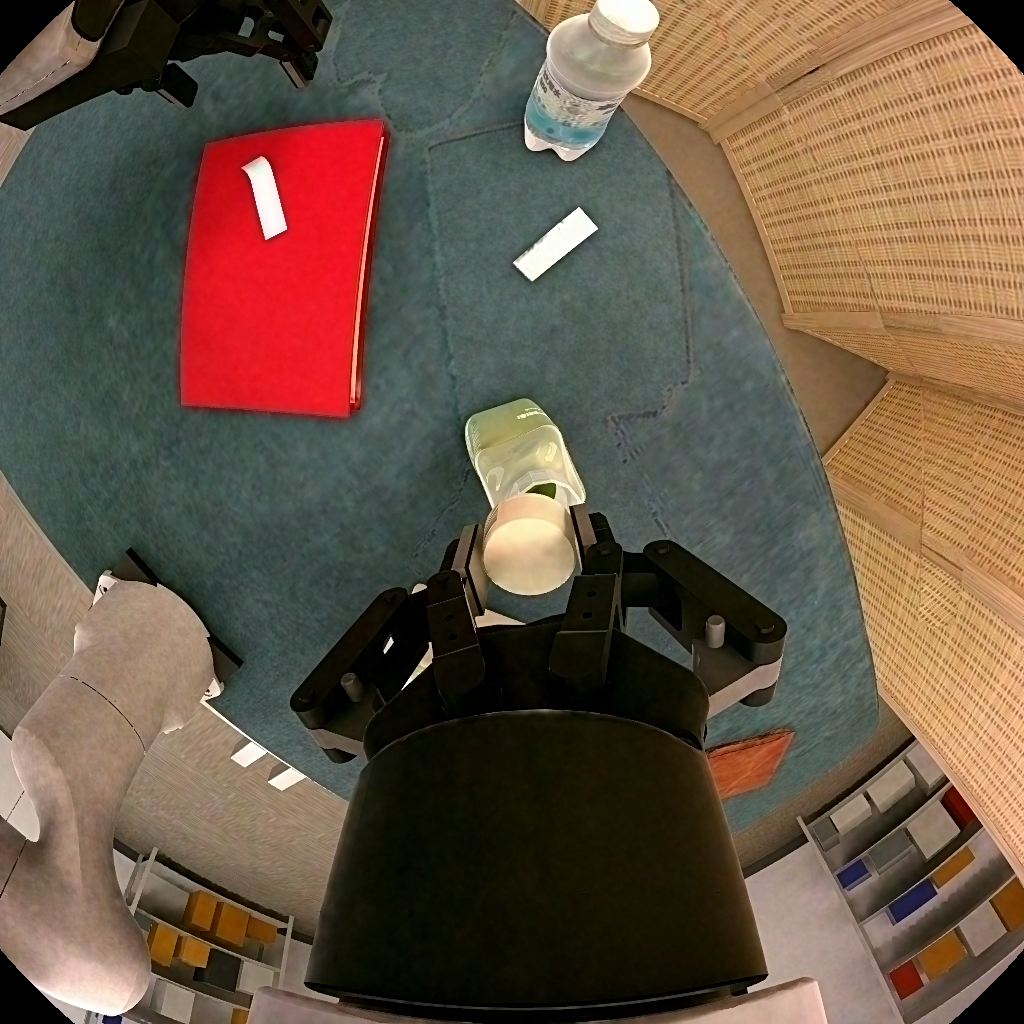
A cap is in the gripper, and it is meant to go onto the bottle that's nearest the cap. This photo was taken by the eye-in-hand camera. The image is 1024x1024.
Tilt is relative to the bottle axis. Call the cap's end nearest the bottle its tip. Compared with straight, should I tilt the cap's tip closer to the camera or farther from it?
Farther from the camera.
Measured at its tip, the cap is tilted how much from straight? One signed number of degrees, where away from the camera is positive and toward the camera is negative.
-4°
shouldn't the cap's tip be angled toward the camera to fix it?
no
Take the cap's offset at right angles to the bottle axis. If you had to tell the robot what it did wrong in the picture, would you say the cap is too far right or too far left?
I'd say it's too far left.
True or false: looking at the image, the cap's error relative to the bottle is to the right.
False
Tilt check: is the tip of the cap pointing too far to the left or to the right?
right
